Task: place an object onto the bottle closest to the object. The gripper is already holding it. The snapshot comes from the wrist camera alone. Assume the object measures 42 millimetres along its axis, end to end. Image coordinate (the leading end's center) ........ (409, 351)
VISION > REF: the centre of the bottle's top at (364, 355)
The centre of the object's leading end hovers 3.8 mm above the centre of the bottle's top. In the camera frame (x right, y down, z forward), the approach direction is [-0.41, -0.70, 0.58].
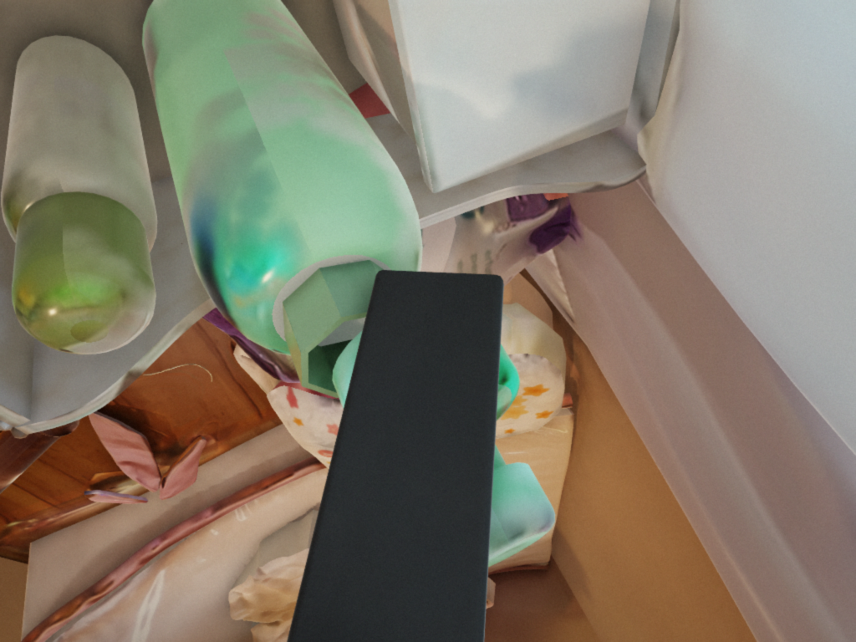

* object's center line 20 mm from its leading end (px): (451, 435)
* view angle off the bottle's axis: 55°
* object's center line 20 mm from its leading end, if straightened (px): (451, 431)
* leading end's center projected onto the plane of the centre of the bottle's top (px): (402, 338)

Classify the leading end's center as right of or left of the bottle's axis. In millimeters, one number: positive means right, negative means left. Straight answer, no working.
8.8

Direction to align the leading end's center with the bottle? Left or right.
left

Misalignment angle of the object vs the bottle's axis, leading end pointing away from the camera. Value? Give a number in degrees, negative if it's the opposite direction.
-5
